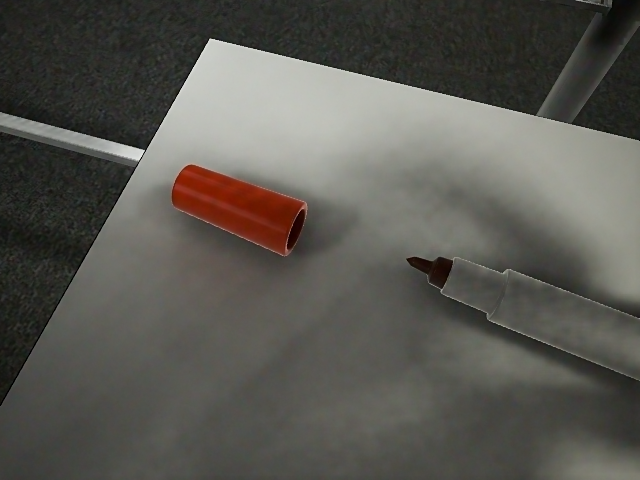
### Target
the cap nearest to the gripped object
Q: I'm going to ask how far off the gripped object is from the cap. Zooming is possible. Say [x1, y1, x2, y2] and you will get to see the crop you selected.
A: [230, 60, 530, 360]
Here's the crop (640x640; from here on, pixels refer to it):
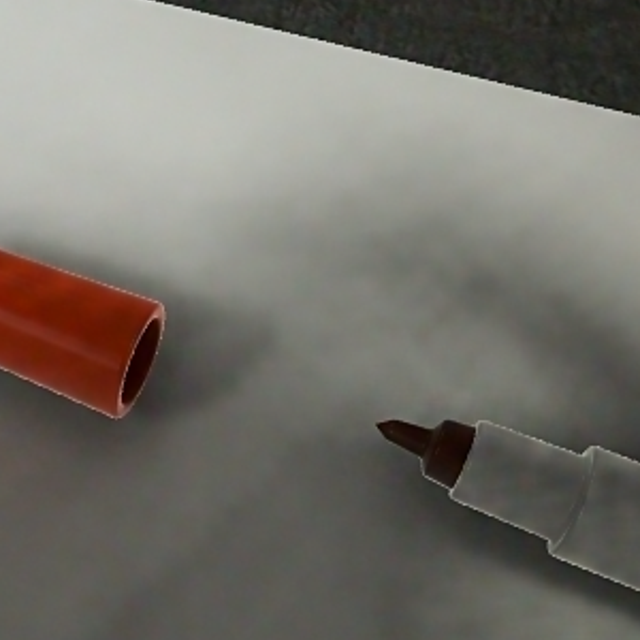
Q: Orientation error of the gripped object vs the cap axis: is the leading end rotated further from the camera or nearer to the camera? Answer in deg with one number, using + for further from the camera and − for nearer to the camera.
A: 0
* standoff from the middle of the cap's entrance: 3.1 cm
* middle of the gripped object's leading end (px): [375, 423]
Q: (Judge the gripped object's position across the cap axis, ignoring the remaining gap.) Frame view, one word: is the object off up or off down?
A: up
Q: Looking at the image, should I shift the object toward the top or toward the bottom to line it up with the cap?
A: Shift it toward the bottom of the image.
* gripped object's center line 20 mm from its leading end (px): [523, 481]
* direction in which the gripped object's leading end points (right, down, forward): [-0.92, -0.36, 0.16]
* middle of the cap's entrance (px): [141, 362]
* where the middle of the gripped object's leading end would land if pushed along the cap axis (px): [154, 339]
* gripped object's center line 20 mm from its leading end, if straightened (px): [523, 480]
